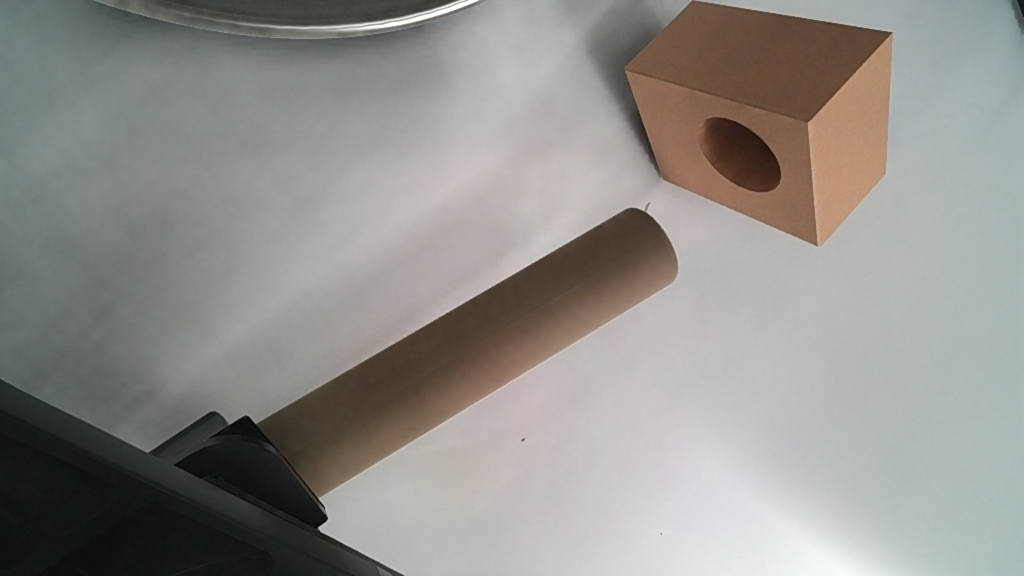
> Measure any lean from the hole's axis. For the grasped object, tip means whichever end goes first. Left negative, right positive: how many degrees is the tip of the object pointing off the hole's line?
15°
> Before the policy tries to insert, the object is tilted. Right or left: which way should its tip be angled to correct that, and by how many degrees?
Left, 15 degrees
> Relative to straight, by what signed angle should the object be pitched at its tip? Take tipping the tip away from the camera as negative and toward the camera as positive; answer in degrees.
+2°
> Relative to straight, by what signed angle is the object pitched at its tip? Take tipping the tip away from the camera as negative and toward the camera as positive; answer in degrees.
-2°
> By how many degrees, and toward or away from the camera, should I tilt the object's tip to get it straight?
2 degrees, toward the camera.
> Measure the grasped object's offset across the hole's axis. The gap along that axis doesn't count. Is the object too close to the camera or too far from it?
Too far
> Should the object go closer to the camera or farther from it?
Closer
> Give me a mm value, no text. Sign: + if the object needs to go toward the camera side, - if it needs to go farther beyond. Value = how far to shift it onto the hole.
2
